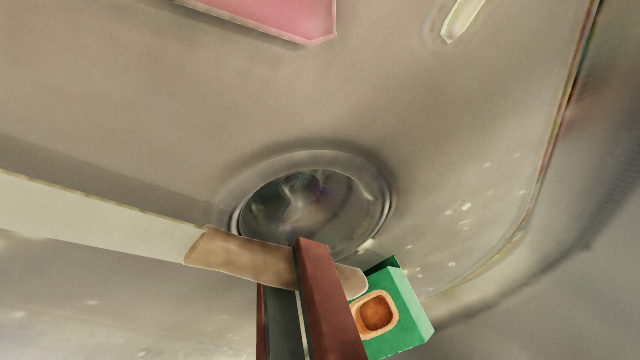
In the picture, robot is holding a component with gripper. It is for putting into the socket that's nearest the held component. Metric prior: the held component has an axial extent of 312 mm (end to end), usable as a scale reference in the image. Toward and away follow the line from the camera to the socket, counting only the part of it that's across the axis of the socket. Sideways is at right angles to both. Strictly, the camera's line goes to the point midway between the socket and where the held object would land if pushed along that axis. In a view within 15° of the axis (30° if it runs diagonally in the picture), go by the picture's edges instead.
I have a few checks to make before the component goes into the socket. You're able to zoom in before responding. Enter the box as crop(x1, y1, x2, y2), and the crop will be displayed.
crop(250, 150, 460, 360)
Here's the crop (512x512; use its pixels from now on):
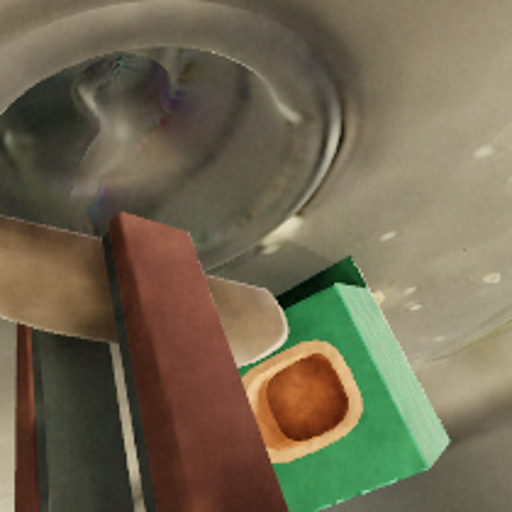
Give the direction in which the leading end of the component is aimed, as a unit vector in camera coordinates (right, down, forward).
[0.72, 0.42, 0.55]
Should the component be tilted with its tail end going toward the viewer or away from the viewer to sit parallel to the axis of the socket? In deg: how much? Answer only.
toward, 14 deg
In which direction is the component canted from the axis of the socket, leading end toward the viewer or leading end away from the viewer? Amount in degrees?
toward, 14 deg
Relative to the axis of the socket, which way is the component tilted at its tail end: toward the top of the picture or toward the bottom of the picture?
up
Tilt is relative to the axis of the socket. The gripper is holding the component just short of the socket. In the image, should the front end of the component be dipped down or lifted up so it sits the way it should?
up
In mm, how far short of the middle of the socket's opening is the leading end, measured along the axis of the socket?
7.9 mm
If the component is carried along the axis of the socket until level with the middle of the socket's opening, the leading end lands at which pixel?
[273, 333]
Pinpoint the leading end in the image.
[263, 334]
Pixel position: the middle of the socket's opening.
[295, 400]
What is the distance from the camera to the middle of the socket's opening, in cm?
17.7 cm
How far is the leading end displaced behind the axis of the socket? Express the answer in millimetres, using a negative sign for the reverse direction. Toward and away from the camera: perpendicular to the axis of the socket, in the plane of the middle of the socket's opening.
+1.8
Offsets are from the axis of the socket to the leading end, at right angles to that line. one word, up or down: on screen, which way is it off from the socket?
up
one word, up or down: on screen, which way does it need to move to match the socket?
down
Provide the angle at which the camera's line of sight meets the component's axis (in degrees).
39 deg
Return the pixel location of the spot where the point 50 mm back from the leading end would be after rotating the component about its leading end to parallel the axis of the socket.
[168, 338]
